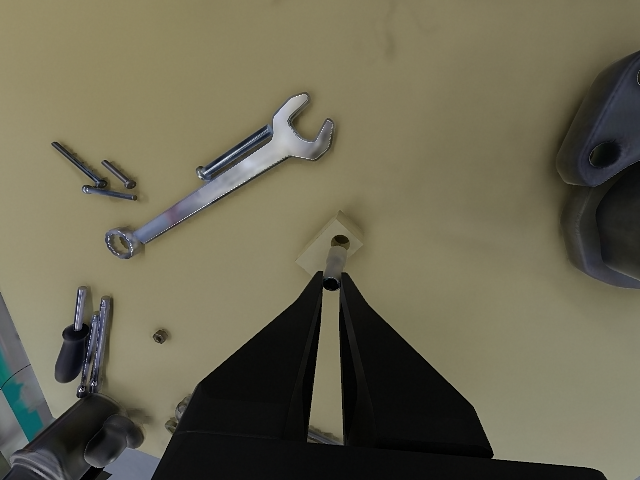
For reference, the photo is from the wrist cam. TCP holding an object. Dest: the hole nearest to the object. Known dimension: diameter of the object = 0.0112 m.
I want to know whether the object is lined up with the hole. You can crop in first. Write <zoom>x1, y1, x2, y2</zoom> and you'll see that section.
<zoom>280, 220, 380, 320</zoom>
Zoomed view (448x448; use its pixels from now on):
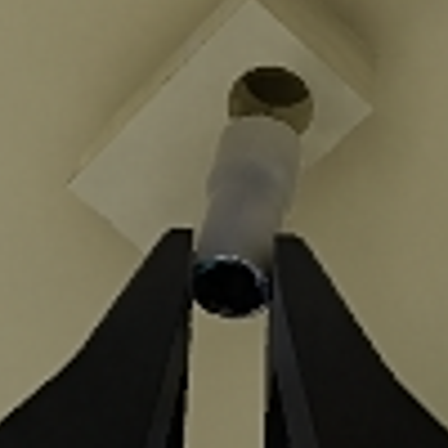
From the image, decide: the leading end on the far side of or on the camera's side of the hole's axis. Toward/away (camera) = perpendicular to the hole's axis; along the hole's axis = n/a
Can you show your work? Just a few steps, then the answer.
Leading end at [260, 149], hole at [270, 106]
Gap along the axis ≈ 10.4 mm
Pushed straight in, it lands at [268, 118]
Its miss has a component of 12.3 px away from the camera
Scale that way ≈ 6.73 px/mm
Offset = 12.3 / 6.73 = 1.8 mm
=> far side
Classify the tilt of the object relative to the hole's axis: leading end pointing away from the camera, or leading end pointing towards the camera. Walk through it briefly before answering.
Leading end at [260, 149]
20 mm back along its center line: [235, 258]
If it were straight, that would be at [240, 222]
The difference has a component of 38.7 px away from the camera
At about 7.84 px/mm, that's 38.7 / 7.84 = 4.9 mm
Its back end leans asin(4.9 / 20) = 14° that way, so its leading end points towards the camera
=> towards
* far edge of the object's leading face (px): [251, 181]
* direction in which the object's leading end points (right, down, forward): [0.20, -0.57, 0.80]
